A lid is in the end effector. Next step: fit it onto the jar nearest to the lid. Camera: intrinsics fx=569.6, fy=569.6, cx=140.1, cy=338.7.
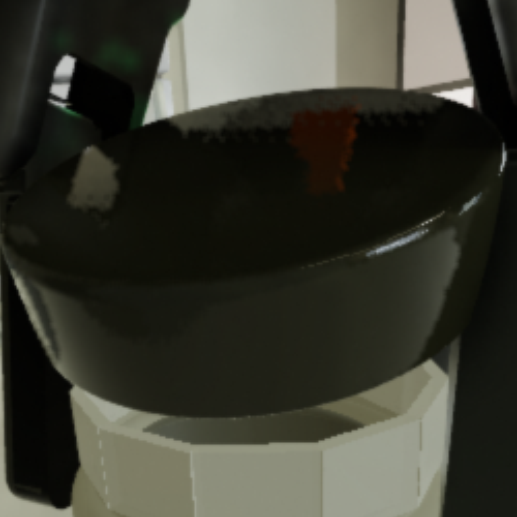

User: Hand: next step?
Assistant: Tilt the lid's top 4.9 degrees right and 18.6 degrees away from the camera, pivoting on its bottom. Move the lid 0.0006 m toward the camera. Then guide it straight on.
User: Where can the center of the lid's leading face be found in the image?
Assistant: [242, 270]
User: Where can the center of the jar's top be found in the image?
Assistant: [247, 368]
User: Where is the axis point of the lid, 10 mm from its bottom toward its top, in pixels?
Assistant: [229, 179]
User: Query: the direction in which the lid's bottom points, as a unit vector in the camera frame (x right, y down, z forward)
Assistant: [0.23, 0.80, 0.56]
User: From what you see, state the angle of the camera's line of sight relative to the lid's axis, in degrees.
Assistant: 60.6 degrees
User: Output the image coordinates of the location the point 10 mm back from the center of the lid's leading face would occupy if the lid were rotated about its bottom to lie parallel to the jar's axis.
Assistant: [237, 171]
